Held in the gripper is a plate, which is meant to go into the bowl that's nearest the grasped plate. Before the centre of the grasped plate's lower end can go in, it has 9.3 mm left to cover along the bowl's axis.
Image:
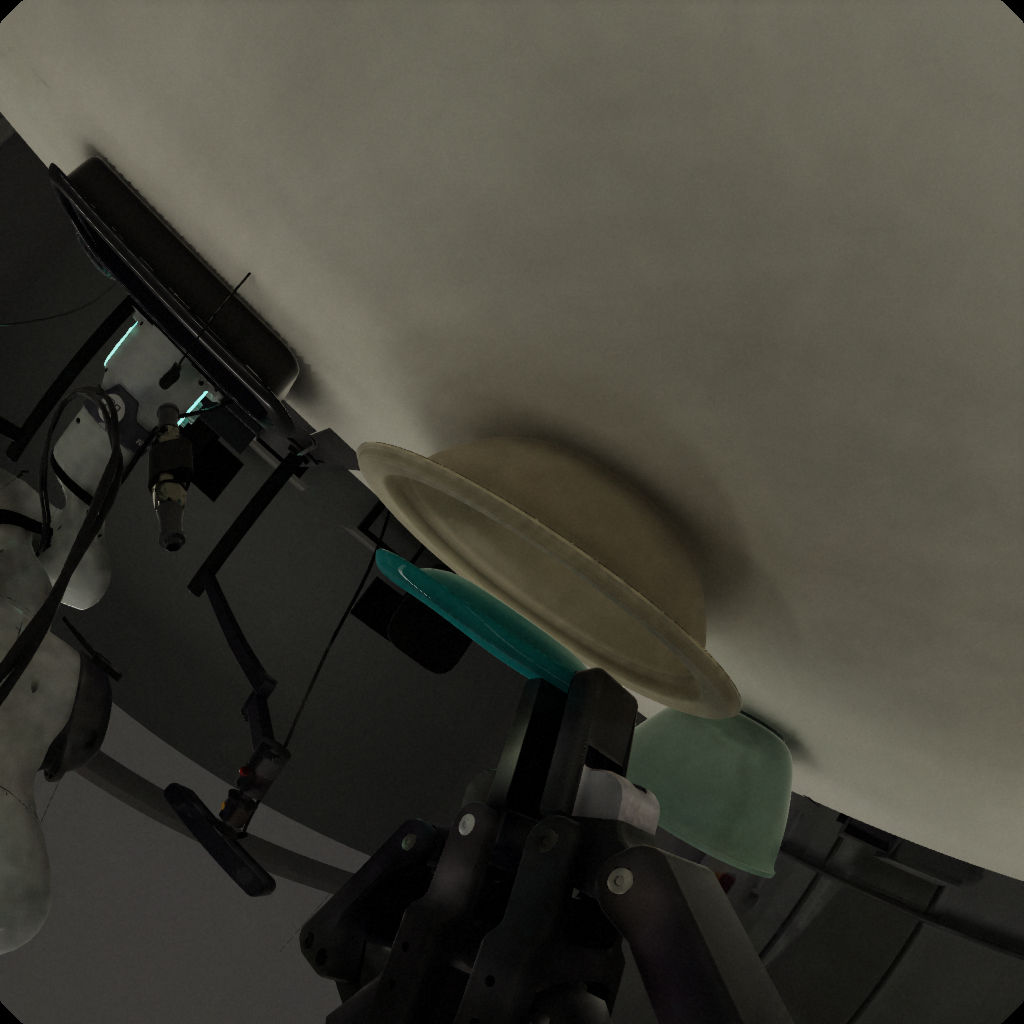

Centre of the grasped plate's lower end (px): (517, 621)
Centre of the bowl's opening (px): (528, 600)
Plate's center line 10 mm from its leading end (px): (499, 645)
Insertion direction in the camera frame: [0.58, -0.77, 0.27]
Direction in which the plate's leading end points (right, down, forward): [0.58, -0.77, 0.27]
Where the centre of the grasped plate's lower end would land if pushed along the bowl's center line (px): (532, 599)
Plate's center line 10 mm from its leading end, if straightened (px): (499, 645)
